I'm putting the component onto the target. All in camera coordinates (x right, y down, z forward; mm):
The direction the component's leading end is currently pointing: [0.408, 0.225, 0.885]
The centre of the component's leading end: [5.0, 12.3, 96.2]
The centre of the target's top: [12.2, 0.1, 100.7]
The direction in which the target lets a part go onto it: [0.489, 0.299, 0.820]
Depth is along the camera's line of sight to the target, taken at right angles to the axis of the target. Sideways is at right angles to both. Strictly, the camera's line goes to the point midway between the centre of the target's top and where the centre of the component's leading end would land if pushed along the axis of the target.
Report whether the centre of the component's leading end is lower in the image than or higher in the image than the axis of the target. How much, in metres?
Lower, 0.0143 m
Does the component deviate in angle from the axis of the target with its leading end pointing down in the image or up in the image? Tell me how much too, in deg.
Up, 1°
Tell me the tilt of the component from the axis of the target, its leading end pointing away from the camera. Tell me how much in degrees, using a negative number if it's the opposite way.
7
